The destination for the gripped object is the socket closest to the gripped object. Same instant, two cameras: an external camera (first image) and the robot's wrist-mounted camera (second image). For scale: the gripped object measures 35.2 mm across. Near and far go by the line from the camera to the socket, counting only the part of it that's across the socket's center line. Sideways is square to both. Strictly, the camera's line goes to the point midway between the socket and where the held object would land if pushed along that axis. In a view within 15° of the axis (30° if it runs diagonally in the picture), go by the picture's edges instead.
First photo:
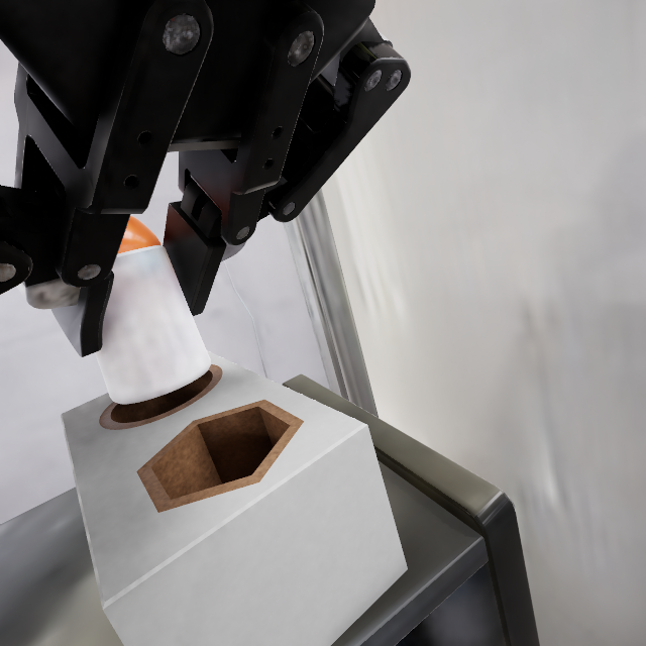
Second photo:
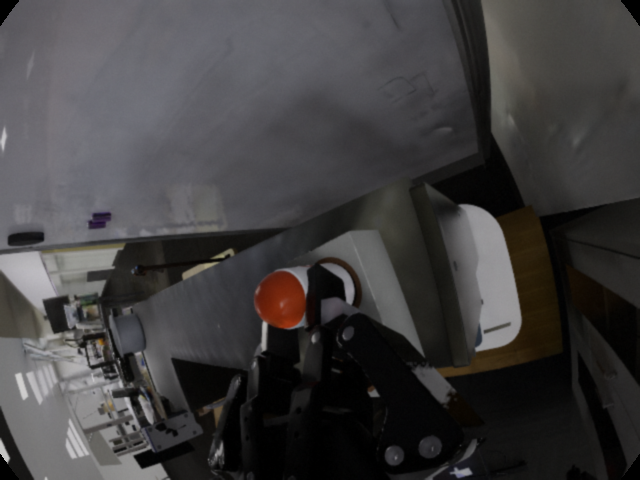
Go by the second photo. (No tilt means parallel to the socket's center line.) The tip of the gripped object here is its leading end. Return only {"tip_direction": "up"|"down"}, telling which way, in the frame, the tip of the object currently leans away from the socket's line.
{"tip_direction": "down"}

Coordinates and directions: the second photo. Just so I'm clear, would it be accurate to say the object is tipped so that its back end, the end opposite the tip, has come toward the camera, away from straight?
Yes

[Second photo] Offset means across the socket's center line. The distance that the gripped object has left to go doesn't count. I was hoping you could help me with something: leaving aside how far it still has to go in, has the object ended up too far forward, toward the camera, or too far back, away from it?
forward

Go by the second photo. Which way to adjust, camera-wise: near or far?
Far.
